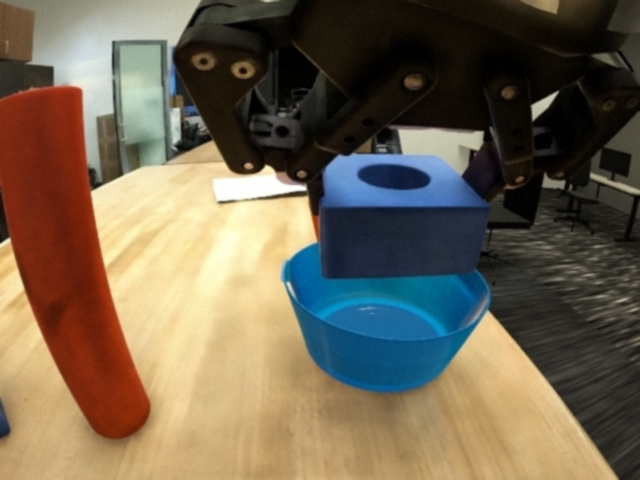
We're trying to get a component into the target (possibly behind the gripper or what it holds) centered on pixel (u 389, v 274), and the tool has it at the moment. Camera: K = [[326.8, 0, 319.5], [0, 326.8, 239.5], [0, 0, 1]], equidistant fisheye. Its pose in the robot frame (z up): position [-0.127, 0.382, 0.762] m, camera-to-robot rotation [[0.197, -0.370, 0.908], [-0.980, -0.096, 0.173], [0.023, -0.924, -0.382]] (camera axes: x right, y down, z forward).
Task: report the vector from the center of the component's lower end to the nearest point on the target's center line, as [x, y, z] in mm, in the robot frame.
[-4.1, -3.3, 0.0]

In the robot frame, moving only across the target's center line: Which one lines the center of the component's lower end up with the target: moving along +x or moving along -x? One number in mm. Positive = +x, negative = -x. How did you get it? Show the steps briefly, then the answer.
Move right ≈ 3.5 mm, along [-0.04, -1.00, 0.00]
Move to the far side ≈ -3.9 mm, along [1.00, -0.04, 0.00]
x: 3.5 × -0.04 + -3.9 × 1.0 = -4.0 mm
Final answer: -4.0

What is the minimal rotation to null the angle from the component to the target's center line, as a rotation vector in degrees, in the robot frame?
[1, 9, 0]

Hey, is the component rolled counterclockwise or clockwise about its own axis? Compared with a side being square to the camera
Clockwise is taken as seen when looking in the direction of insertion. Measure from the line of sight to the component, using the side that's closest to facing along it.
counterclockwise

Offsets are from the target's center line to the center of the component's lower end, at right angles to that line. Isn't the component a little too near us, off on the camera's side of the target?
No

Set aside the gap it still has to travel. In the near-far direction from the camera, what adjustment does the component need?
Move it nearer the camera.

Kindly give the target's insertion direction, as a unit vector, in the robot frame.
[0.00, 0.00, -1.00]

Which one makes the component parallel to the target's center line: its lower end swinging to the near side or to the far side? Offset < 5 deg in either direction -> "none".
near side

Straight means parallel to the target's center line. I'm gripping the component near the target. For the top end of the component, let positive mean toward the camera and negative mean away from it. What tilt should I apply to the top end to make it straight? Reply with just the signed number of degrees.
-9

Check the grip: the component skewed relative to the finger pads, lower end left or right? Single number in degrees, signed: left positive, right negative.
0

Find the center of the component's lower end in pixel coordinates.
(387, 237)

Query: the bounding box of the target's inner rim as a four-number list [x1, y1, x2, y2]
[289, 237, 488, 338]

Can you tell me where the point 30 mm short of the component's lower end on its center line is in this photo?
(391, 187)

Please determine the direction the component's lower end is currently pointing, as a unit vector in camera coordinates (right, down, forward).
[0.02, 0.86, 0.51]

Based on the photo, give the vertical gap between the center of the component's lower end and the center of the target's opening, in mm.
21.1 mm

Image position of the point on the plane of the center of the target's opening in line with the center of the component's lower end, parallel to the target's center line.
(383, 271)

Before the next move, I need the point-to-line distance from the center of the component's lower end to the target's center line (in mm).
5.3 mm
